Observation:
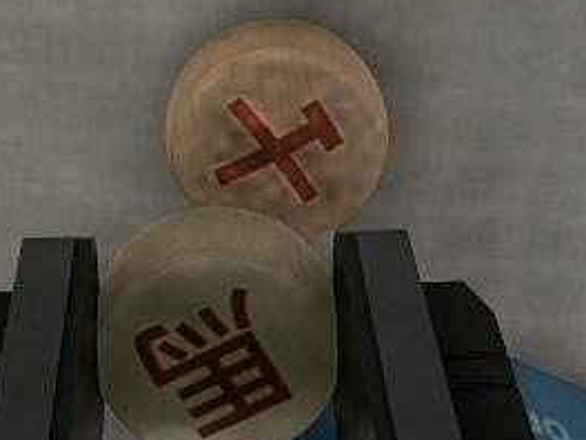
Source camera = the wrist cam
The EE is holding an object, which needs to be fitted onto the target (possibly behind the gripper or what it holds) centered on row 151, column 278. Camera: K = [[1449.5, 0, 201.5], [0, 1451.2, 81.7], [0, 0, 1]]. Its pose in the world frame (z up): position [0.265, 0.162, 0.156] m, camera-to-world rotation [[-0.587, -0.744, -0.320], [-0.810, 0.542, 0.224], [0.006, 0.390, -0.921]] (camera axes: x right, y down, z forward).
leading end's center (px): (216, 306)
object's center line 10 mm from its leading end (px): (217, 361)
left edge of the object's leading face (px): (98, 314)
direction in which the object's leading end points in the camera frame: [-0.01, -0.39, 0.92]
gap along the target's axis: 15.8 mm
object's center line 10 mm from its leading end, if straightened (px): (217, 361)
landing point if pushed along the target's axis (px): (213, 232)
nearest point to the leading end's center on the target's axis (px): (287, 219)
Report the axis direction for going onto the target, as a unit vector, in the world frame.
[0.00, 0.00, -1.00]
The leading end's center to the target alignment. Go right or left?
right
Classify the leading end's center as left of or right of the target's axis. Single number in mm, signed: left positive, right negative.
7.9
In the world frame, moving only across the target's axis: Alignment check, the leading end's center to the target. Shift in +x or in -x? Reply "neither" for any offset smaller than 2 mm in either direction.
+x
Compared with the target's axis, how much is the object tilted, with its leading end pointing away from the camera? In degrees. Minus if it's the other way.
0
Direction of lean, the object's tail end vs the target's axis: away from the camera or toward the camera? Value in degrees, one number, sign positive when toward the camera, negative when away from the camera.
0
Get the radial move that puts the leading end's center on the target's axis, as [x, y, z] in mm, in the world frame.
[4.1, -11.8, 0.0]
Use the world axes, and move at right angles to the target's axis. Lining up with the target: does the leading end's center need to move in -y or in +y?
-y
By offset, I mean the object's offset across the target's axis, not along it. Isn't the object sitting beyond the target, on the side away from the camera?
Yes
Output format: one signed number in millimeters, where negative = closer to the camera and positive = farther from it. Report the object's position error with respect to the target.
9.6
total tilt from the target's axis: 0°
